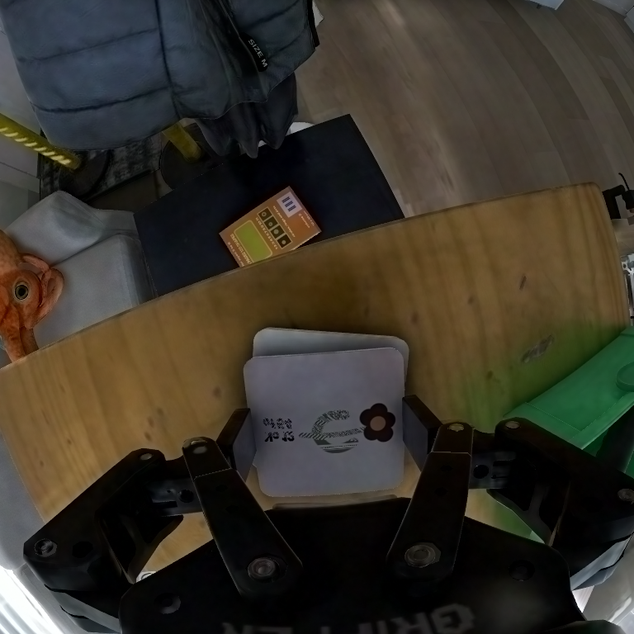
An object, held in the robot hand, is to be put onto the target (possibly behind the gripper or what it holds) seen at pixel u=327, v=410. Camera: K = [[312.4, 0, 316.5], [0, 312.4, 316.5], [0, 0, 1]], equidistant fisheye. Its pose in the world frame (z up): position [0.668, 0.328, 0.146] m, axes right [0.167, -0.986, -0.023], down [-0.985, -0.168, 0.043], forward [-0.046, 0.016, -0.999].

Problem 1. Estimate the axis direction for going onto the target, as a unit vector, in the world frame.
[0.00, 0.00, -1.00]

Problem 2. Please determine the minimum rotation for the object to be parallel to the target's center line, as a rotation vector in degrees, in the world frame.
[-1, 0, 0]

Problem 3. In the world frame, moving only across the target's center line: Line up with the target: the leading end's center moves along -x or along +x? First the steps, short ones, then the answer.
Move right ≈ -0.1 mm, along [0.20, -0.98, 0.00]
Move to the far side ≈ -7.6 mm, along [-0.98, -0.20, 0.00]
x: -0.1 × 0.2 + -7.6 × -0.98 = 7.4 mm
So: +x

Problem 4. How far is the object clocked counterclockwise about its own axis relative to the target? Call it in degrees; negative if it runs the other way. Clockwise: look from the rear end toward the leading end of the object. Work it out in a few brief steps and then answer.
Across its leading end, its midline runs from (252, 430) to (402, 420)
Matched to the target, that would run from (252, 419) to (401, 431)
So it's rolled about 9° counterclockwise
So: 9

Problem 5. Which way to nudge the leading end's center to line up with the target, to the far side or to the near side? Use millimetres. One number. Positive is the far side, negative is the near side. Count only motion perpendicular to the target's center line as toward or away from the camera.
-7.6

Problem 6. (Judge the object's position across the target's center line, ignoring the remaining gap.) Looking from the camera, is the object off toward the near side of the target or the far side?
Far side

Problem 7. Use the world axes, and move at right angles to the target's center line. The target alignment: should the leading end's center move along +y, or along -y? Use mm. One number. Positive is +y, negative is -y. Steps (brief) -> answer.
Move right ≈ -0.1 mm, along [0.20, -0.98, 0.00]
Move to the far side ≈ -7.6 mm, along [-0.98, -0.20, 0.00]
y: -0.1 × -0.98 + -7.6 × -0.2 = 1.6 mm
So: 1.6
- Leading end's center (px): (327, 427)
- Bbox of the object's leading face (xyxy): [243, 345, 401, 492]
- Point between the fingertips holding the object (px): (325, 418)
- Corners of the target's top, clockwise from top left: (254, 326), (412, 340), (390, 478), (249, 467)
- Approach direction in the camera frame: [0.02, -0.04, 1.00]
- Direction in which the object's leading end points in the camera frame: [0.01, -0.05, 1.00]
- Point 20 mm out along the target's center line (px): (327, 427)
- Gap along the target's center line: 2.4 mm
